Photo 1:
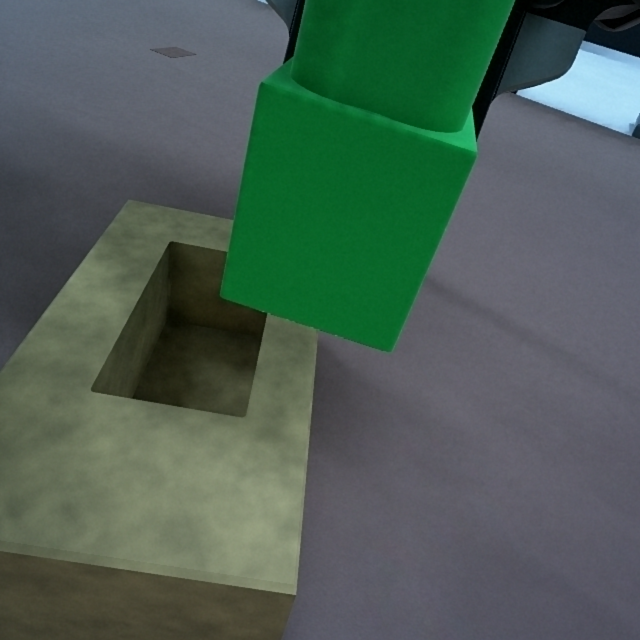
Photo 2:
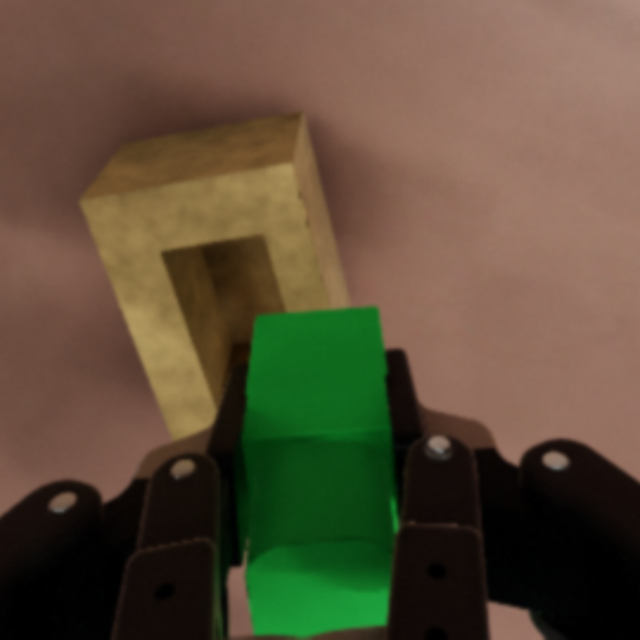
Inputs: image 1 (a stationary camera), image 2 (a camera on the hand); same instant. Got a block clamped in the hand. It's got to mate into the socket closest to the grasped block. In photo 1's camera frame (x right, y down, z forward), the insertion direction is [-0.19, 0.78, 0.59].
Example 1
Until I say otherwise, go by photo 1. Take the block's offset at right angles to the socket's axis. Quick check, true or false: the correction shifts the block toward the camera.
False
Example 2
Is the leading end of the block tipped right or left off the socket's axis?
left
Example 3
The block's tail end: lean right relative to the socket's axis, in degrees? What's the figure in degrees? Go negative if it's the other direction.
4
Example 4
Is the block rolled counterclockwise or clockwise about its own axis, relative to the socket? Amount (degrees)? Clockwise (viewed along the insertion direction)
clockwise, 8°
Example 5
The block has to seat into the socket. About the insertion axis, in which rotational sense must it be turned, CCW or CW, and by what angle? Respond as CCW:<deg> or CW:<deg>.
CCW:8
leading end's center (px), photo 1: [334, 245]
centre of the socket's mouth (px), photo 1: [201, 314]
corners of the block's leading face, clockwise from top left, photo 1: [297, 173], [411, 210], [391, 355], [217, 298]
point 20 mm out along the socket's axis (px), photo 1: [207, 245]
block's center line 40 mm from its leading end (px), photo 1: [395, 51]
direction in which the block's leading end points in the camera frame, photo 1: [-0.25, 0.78, 0.58]
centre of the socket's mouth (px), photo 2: [238, 327]
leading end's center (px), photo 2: [325, 406]
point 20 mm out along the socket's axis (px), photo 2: [226, 377]
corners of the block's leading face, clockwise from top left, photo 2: [255, 314], [378, 304], [387, 487], [278, 496]
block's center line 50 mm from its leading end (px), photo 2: [329, 616]
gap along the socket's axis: 29.5 mm
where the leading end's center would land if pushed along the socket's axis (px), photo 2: [329, 328]
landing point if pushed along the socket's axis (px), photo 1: [310, 348]
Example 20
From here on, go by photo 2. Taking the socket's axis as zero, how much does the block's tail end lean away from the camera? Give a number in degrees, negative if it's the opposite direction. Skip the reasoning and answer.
-1
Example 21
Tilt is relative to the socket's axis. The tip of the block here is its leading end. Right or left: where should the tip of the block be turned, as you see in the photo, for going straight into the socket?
right
